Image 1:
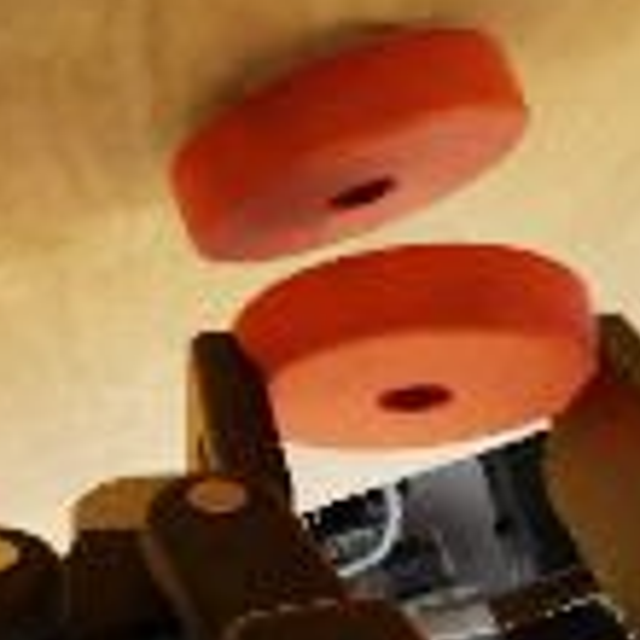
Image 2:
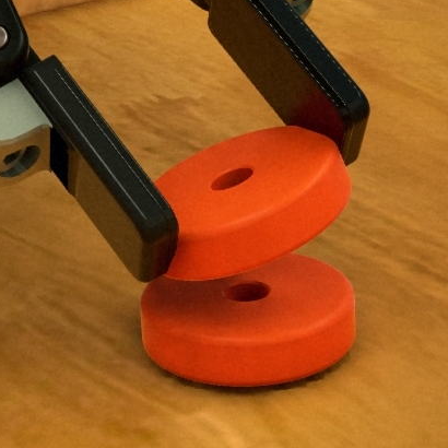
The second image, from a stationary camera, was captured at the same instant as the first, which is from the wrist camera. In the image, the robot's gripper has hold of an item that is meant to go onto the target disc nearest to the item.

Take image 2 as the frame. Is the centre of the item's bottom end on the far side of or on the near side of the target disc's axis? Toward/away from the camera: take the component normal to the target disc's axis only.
near side

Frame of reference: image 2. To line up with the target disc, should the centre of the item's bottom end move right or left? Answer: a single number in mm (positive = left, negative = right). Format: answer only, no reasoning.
1.3

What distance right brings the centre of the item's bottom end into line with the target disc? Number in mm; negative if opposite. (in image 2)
-1.3
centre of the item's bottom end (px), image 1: (406, 314)
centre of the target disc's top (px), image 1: (362, 195)
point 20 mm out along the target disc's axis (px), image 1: (429, 371)
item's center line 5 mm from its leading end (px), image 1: (411, 358)
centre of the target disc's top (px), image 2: (246, 290)
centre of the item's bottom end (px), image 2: (251, 225)
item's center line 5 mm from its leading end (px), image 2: (240, 200)
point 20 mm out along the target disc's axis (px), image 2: (241, 185)
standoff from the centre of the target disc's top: 13.2 mm
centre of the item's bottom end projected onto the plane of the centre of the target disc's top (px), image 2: (254, 294)
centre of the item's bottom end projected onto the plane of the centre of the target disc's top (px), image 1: (363, 200)
